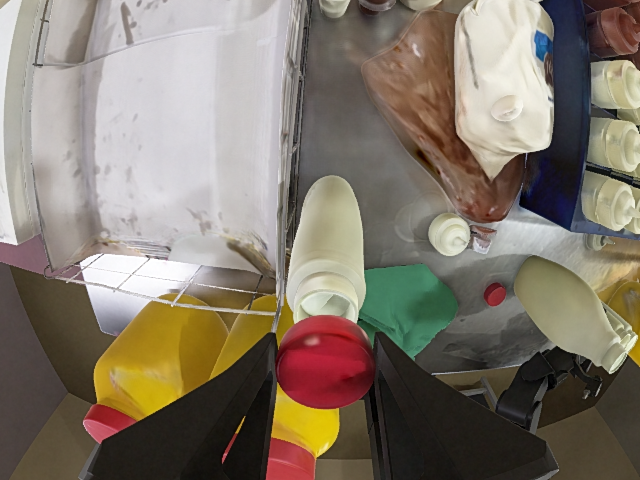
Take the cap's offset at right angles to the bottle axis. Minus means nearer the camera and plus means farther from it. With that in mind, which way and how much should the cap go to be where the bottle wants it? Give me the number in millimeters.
+2.2 mm
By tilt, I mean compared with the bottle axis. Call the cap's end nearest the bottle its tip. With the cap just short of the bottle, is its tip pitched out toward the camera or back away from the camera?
Back away from the camera
